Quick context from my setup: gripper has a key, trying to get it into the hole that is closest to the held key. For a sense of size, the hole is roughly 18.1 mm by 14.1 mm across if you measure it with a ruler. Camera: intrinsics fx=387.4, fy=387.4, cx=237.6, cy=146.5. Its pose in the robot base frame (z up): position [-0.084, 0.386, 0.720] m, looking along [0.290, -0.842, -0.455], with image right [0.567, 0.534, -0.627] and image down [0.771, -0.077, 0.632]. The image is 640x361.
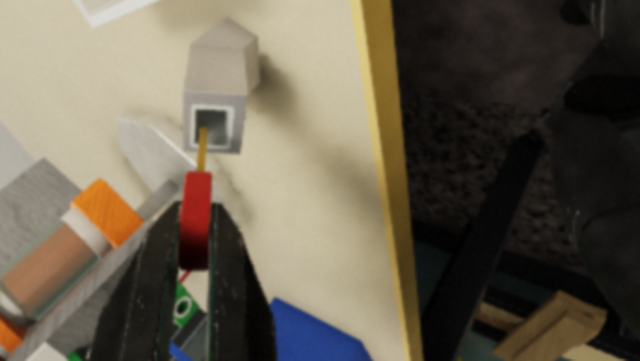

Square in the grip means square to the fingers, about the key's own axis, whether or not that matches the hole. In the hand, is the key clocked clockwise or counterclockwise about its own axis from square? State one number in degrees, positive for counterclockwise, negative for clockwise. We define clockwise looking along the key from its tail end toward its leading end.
2
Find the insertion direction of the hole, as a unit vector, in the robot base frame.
[-0.28, -0.62, -0.73]
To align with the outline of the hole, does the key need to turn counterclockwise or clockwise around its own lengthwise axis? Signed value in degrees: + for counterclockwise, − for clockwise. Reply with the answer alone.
-2
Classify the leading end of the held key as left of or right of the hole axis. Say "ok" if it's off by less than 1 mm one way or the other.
Left
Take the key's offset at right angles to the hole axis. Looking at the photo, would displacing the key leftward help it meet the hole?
No
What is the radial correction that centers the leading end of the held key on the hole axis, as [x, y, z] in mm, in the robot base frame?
[0.3, 2.9, -2.6]
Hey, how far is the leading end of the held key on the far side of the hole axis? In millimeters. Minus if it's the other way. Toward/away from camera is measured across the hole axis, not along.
2.3
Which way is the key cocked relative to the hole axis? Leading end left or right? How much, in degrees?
1 deg right
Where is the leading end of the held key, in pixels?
(203, 133)
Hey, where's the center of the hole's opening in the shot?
(211, 127)
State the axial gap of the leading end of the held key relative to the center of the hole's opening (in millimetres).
0.9
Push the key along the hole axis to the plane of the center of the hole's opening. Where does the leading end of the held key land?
(203, 131)
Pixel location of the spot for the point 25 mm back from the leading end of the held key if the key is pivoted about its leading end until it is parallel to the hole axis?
(201, 173)
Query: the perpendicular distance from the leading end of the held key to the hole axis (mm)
3.9
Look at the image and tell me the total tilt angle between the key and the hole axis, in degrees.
3
